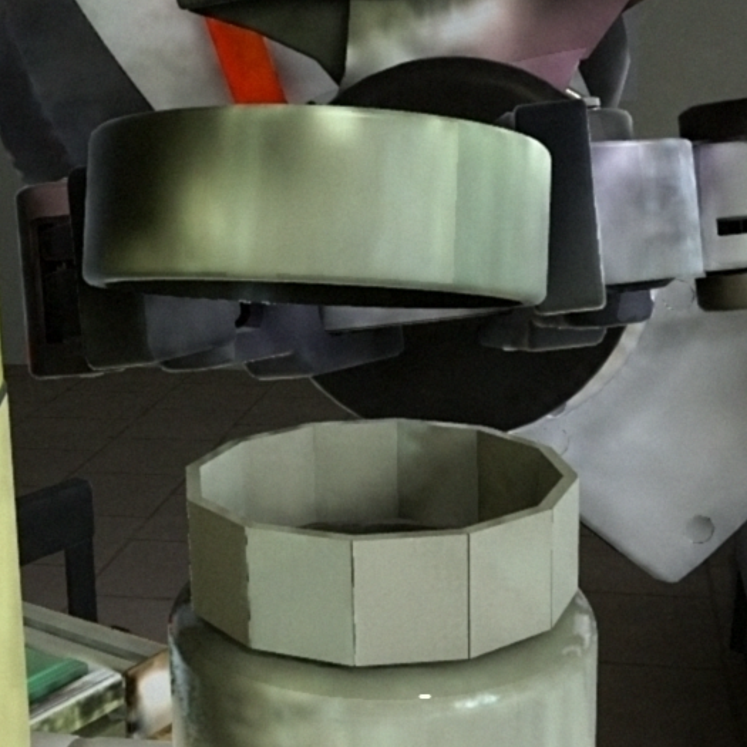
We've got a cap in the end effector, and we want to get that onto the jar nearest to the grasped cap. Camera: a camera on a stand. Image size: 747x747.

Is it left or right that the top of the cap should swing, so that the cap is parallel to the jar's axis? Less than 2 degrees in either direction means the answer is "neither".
Left

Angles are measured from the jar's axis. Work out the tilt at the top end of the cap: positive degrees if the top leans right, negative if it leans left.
+4°

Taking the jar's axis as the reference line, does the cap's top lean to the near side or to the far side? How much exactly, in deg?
Far side, 14 degrees

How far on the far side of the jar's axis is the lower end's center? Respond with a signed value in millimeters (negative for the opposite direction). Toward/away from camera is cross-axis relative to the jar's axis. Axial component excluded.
0.2
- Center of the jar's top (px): (376, 471)
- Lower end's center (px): (313, 295)
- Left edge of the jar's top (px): (179, 475)
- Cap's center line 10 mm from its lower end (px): (317, 191)
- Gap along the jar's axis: 17.6 mm
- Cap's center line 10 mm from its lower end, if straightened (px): (310, 191)
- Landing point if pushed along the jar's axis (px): (317, 471)
